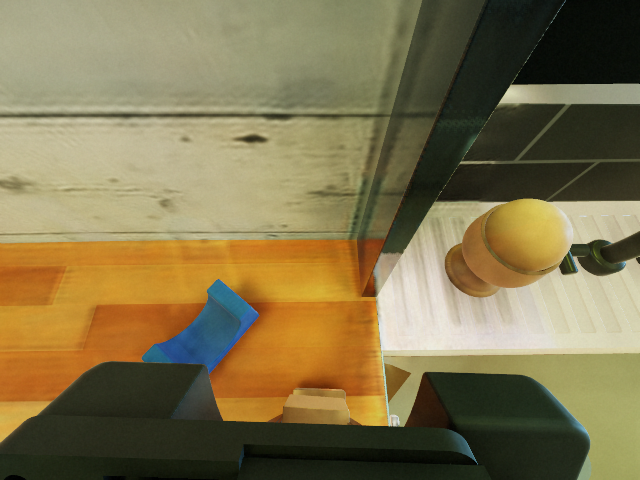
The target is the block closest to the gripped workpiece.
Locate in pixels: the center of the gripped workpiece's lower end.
(314, 427)
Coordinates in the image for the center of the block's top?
(318, 419)
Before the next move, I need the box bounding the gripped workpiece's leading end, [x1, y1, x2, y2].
[283, 393, 344, 463]
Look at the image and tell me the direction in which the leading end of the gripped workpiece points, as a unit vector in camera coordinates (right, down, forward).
[-0.01, 0.33, 0.94]
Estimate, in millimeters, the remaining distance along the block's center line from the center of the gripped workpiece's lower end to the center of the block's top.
Unclear when looking along the axis: about 0 to 18 mm. A look from the side would settle it.
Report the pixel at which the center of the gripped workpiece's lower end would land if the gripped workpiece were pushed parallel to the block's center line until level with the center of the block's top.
(315, 423)
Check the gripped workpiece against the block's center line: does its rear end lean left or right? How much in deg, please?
Hard to tell from this view: probably between 5° left and 24° right. I'd look again from closer, or from another side.
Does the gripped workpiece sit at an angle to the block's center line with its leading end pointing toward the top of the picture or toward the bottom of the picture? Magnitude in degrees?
Can't tell exactly from this view: probably between 27° up and 2° down. A closer look or another angle would help.
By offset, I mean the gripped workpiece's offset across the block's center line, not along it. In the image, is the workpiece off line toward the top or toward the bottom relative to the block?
Toward the bottom
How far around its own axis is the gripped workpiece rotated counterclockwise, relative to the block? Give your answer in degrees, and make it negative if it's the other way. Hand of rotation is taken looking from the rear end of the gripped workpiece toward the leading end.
-2
